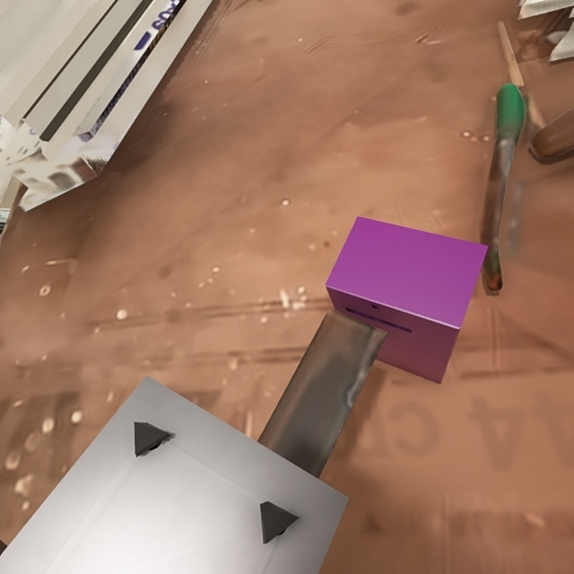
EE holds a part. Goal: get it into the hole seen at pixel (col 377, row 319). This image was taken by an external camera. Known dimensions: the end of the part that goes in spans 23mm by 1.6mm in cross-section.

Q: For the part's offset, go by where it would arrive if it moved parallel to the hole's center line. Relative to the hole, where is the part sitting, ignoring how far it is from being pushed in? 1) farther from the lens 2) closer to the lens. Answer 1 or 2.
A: 2
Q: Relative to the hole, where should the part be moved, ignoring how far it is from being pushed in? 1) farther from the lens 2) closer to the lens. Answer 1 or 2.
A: 1
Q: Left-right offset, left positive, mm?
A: 7 mm
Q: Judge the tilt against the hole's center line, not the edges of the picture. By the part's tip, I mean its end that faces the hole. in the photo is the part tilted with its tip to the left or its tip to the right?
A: right
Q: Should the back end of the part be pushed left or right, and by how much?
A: Right, 3.3°
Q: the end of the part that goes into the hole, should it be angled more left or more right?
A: left
